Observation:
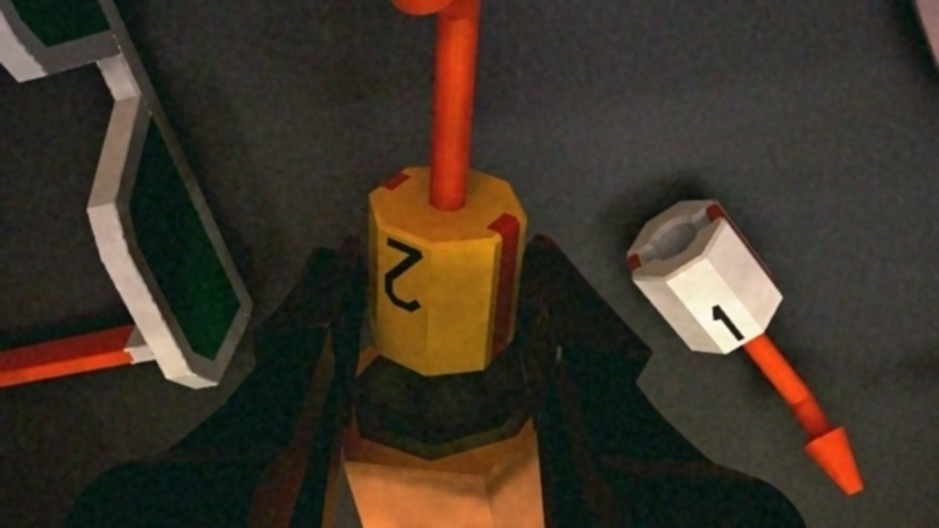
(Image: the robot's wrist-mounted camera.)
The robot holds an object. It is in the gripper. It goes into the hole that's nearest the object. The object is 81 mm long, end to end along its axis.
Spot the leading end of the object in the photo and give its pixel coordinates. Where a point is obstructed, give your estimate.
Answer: [440, 331]
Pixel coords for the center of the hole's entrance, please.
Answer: [450, 384]
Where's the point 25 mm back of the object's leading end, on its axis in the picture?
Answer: [447, 211]
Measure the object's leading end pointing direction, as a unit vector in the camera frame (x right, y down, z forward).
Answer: [-0.06, 0.81, 0.58]
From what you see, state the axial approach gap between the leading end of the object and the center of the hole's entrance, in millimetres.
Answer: 14
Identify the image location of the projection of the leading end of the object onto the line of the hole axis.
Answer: [437, 324]
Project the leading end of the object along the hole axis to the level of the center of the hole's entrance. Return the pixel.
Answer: [453, 390]
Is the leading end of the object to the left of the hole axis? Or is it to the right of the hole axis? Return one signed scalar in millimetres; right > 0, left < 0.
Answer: 0
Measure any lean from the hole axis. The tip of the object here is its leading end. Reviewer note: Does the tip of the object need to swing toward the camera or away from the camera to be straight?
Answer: The tip needs to swing 4° toward the camera.
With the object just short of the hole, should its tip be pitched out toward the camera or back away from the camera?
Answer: Out toward the camera
